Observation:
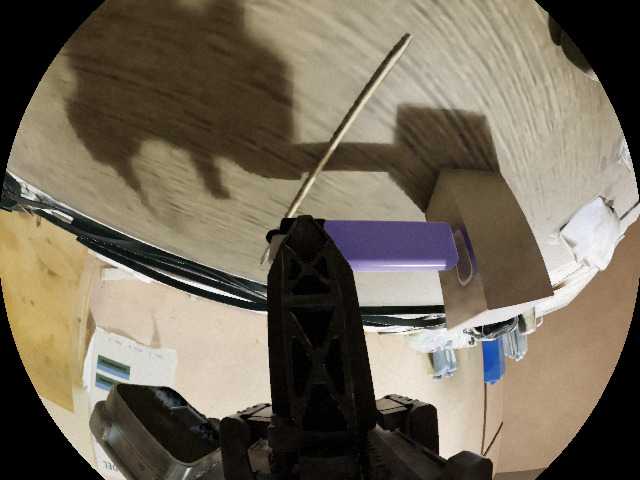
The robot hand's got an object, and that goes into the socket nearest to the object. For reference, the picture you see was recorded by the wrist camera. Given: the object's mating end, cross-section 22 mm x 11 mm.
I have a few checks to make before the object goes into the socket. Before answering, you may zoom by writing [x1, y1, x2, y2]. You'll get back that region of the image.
[320, 150, 500, 330]
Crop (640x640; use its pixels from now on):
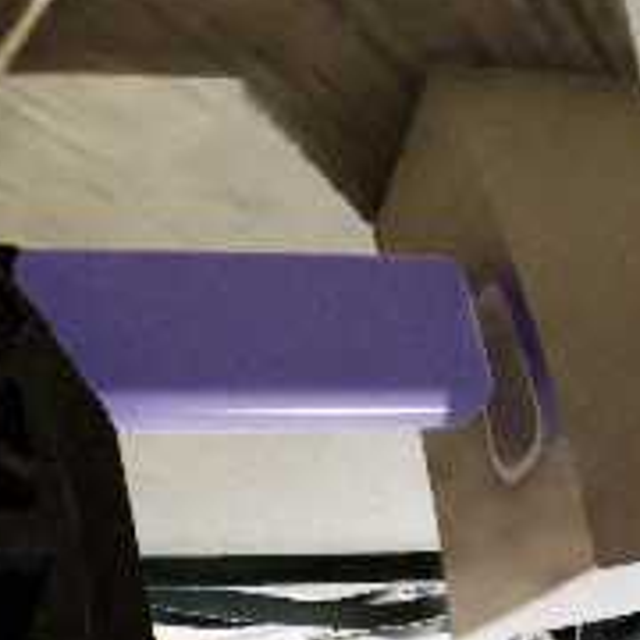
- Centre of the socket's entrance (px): [500, 375]
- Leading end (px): [470, 340]
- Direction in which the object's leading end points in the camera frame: [1.00, 0.01, -0.07]
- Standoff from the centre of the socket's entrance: 1.6 mm
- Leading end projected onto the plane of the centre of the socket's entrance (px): [480, 340]
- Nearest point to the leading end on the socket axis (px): [489, 376]
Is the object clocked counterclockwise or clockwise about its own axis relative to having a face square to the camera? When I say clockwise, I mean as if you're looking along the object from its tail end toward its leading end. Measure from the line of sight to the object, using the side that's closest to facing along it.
Counterclockwise
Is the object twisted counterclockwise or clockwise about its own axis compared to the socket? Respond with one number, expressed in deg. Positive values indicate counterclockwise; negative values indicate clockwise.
-3
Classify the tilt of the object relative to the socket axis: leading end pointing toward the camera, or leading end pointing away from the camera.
Away
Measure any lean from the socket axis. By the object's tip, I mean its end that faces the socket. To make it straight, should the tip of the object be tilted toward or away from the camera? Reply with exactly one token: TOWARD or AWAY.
TOWARD
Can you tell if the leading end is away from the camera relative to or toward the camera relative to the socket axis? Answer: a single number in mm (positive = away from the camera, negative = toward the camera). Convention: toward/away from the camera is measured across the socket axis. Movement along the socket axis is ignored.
5.1
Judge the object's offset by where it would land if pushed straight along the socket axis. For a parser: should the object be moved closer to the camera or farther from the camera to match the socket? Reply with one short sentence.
It should be moved closer to the camera.
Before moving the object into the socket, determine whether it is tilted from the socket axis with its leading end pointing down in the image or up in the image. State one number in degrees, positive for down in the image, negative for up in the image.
2
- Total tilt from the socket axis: 4°
